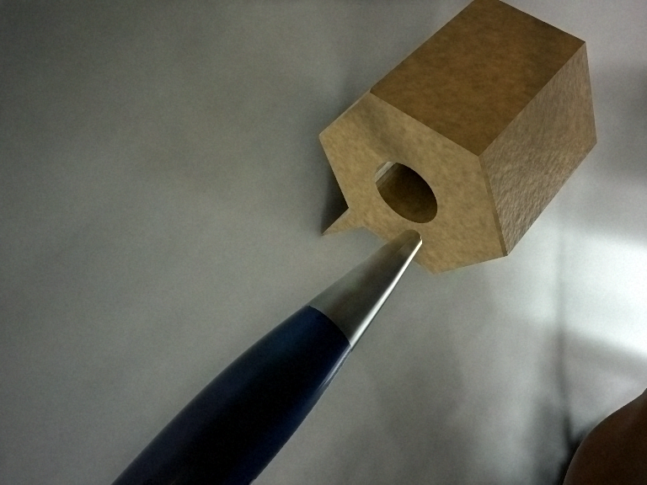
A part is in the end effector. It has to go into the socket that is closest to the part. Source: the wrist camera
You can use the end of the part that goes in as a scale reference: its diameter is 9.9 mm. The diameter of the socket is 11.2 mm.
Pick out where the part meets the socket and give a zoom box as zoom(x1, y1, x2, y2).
zoom(247, 80, 647, 480)
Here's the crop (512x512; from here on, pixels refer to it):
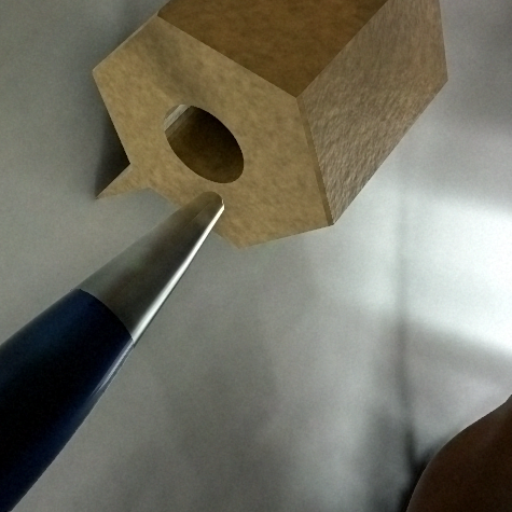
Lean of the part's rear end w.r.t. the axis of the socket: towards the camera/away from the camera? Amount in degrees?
away, 1.4 degrees
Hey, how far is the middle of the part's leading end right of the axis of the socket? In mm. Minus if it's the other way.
5.2
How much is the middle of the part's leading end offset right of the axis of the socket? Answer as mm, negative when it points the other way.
5.2
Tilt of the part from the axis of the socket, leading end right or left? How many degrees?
right, 1.4 degrees
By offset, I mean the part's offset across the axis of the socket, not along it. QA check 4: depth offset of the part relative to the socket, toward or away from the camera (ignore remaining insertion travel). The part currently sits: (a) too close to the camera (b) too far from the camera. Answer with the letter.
a
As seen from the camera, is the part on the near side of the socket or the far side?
near
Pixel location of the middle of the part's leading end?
[215, 199]
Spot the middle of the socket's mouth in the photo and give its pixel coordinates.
[202, 145]
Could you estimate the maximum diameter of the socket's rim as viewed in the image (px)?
97 px
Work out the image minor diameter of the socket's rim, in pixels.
56 px
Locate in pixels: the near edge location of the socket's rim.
[221, 122]
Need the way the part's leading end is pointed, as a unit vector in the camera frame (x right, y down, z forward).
[0.67, -0.62, 0.41]
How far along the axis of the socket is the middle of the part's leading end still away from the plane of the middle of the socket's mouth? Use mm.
5.8 mm
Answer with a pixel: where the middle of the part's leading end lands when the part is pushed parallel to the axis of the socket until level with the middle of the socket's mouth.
[245, 166]
